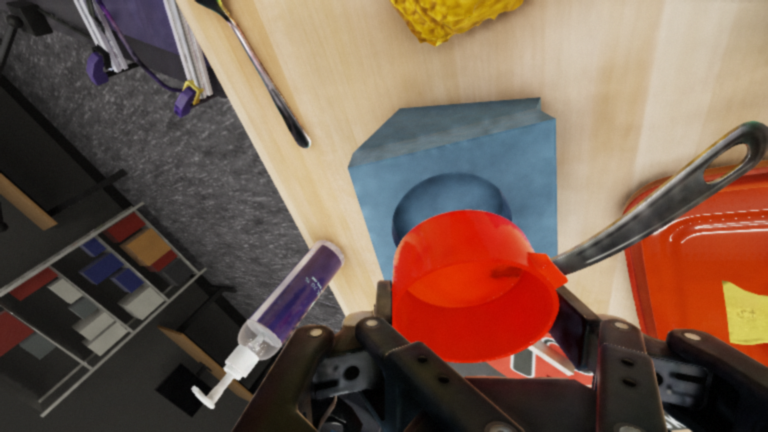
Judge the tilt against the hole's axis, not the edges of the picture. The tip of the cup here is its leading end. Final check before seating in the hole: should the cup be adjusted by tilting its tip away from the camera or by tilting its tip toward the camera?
It should be adjusted by tilting its tip 7° away from the camera.
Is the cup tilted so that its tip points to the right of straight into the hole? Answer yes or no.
yes
